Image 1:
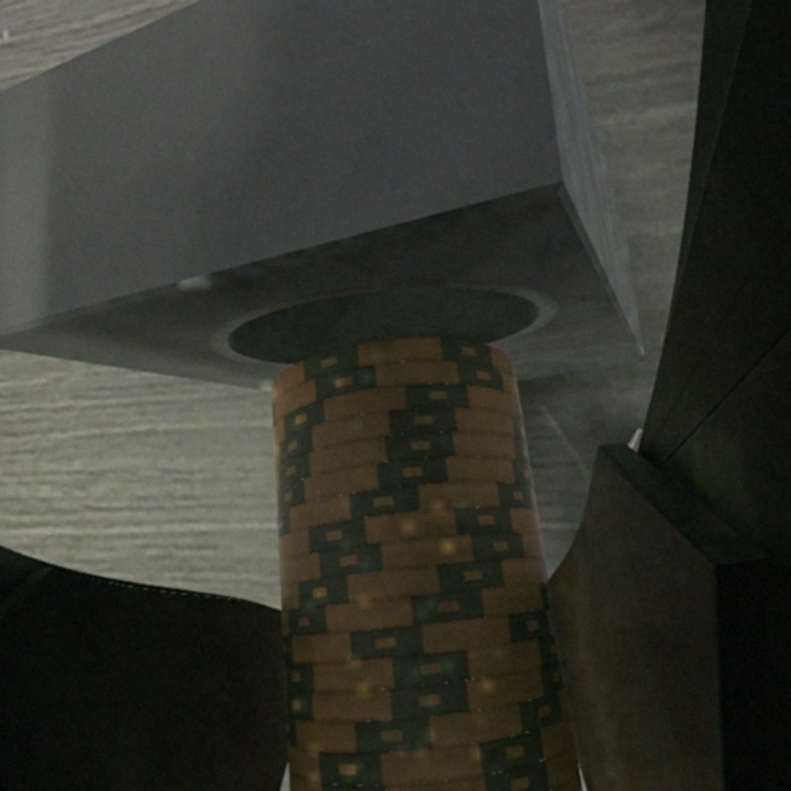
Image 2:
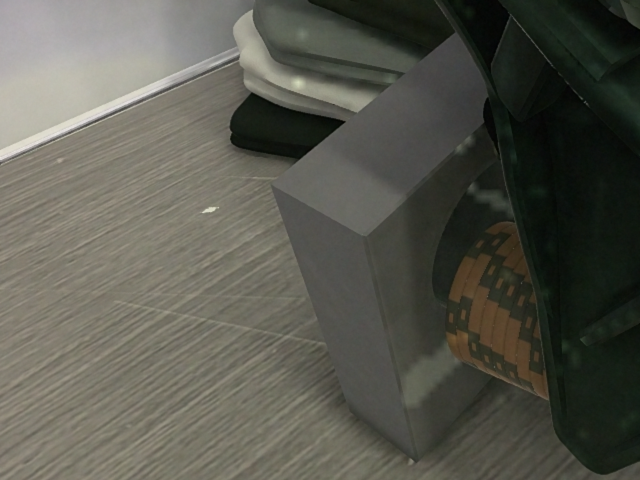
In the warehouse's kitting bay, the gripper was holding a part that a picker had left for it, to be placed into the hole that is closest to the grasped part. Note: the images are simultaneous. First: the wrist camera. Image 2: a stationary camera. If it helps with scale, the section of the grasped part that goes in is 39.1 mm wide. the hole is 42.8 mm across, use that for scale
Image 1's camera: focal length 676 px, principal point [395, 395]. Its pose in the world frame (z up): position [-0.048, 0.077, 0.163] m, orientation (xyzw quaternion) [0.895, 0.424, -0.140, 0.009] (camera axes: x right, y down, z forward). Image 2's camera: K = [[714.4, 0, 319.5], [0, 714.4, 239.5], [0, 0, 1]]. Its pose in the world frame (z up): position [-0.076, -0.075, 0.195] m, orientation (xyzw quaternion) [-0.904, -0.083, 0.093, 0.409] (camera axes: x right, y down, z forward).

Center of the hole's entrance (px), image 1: [384, 334]
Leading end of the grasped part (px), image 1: [393, 384]
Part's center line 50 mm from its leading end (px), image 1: [427, 721]
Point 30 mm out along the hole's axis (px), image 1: [405, 552]
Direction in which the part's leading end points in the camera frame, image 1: [-0.10, -0.95, 0.30]
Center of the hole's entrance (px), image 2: [485, 234]
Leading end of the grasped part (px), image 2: [489, 292]
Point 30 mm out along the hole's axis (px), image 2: [592, 287]
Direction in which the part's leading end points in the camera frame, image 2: [-0.70, -0.26, 0.67]
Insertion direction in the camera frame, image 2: [-0.69, -0.41, 0.59]
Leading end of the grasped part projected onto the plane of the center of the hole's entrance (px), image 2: [474, 284]
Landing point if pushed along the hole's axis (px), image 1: [390, 355]
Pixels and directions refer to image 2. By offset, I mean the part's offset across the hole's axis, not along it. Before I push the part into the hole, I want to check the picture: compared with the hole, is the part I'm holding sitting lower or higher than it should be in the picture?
lower
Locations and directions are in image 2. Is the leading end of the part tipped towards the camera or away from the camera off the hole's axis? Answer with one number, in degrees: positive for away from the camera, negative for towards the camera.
5
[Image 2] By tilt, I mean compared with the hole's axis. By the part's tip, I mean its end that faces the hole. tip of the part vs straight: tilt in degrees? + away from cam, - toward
+5°
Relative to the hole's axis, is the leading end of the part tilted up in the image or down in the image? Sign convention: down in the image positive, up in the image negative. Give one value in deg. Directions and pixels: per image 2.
8
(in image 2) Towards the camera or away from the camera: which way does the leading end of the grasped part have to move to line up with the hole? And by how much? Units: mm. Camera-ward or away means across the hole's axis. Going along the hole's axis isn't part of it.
Towards, 9.2 mm
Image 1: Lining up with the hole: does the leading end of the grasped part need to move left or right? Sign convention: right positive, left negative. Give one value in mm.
-0.6
